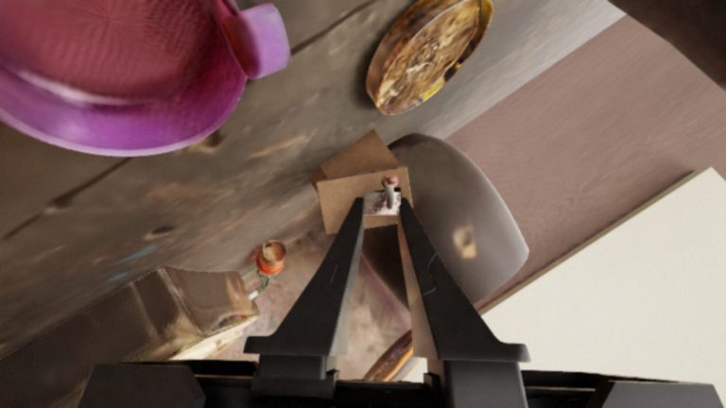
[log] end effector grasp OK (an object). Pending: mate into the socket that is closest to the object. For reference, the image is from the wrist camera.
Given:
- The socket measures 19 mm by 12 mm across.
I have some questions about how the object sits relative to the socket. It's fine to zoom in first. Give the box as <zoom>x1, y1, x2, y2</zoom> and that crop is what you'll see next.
<zoom>330, 160, 470, 300</zoom>
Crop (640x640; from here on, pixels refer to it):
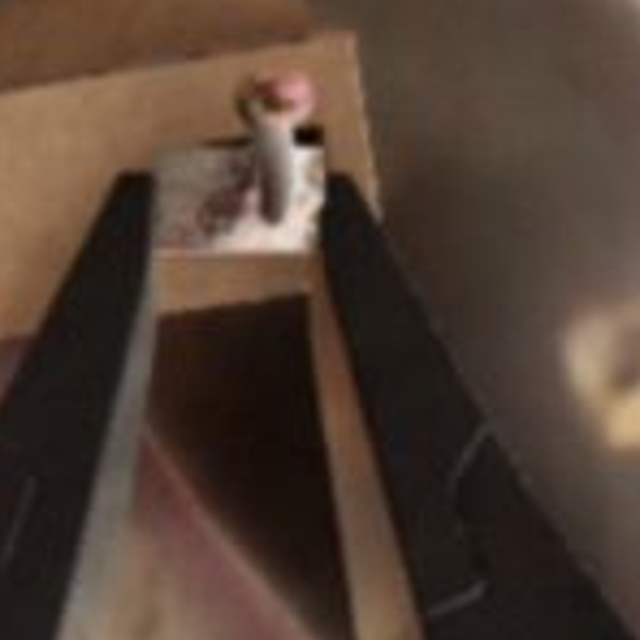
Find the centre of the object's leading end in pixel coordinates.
(234, 205)
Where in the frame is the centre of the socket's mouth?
(258, 180)
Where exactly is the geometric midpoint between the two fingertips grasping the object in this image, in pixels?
(246, 183)
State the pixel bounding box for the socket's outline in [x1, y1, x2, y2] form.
[179, 123, 337, 235]
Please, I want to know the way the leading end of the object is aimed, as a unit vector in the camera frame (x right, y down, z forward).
[0.01, 0.08, 1.00]
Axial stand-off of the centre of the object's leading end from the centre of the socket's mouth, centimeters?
Unclear when looking along the axis: roughly 1.80 to 3.60 cm. A look from the side would help.
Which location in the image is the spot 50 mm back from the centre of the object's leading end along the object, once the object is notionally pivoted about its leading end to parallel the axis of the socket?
(235, 303)
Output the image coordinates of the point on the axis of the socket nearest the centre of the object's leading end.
(263, 207)
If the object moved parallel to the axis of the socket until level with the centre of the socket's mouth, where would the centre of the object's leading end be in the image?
(233, 178)
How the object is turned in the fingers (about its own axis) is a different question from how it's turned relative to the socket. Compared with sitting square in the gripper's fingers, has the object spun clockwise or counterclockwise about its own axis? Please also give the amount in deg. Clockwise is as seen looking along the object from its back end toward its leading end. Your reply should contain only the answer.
0°
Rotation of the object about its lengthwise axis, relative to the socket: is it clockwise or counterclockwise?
Clockwise
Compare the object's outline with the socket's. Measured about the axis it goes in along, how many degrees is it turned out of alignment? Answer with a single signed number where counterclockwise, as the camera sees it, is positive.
-10 degrees
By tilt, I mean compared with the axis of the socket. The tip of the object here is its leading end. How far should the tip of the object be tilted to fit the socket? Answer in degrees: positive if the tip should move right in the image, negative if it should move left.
+3°
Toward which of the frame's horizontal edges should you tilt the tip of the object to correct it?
Toward the top edge
